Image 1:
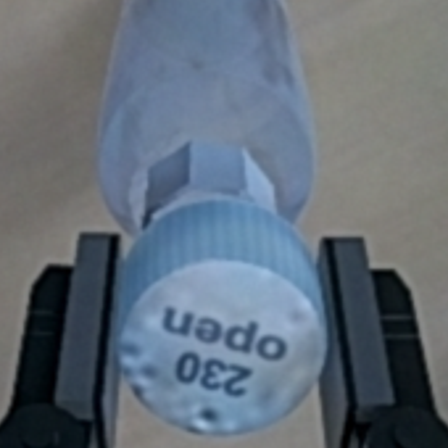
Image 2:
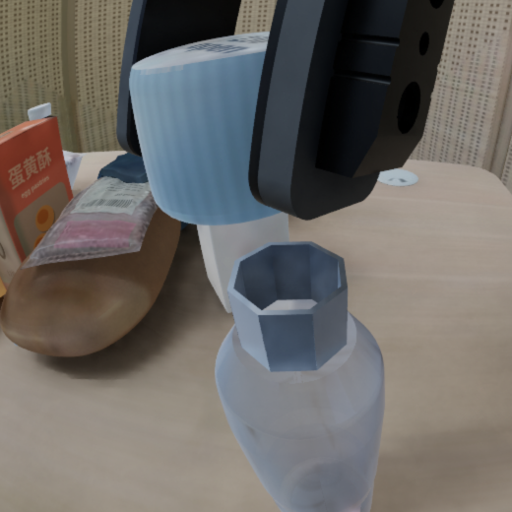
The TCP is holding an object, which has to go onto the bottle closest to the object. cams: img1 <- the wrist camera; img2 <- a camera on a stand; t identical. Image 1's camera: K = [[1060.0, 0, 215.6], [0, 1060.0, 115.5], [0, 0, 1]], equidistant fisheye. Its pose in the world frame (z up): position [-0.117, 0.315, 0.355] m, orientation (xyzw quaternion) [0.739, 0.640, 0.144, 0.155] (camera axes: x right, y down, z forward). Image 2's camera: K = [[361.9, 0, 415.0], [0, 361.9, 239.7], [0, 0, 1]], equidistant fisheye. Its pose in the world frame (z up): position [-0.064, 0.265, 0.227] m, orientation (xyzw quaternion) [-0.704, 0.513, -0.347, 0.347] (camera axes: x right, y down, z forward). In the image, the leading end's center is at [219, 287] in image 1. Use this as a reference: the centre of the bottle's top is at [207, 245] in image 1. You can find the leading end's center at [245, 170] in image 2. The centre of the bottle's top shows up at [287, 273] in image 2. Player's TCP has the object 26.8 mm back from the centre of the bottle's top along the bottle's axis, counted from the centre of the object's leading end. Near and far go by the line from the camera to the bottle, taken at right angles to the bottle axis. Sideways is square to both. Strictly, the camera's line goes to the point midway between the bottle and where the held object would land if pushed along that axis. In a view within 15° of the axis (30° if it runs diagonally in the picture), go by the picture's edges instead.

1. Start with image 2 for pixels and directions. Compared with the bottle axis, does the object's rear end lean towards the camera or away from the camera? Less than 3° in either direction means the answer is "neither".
towards

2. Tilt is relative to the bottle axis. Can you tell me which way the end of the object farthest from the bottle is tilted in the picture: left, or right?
Left

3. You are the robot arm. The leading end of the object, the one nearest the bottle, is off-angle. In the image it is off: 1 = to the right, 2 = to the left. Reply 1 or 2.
1

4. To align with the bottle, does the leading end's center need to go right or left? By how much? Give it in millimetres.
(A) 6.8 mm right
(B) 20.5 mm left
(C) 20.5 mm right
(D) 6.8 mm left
A

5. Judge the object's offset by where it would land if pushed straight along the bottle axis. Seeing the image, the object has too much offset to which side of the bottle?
The left

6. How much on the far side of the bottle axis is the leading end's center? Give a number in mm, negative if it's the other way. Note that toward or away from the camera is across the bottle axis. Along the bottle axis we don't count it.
-4.3
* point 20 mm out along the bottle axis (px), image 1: [208, 302]
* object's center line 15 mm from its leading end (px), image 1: [221, 329]
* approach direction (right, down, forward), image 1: [-0.01, -0.41, 0.91]
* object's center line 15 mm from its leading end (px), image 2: [234, 87]
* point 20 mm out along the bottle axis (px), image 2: [282, 192]
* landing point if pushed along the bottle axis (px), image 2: [259, 289]
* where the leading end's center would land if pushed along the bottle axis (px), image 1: [216, 210]

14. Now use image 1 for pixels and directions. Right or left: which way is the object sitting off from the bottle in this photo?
right
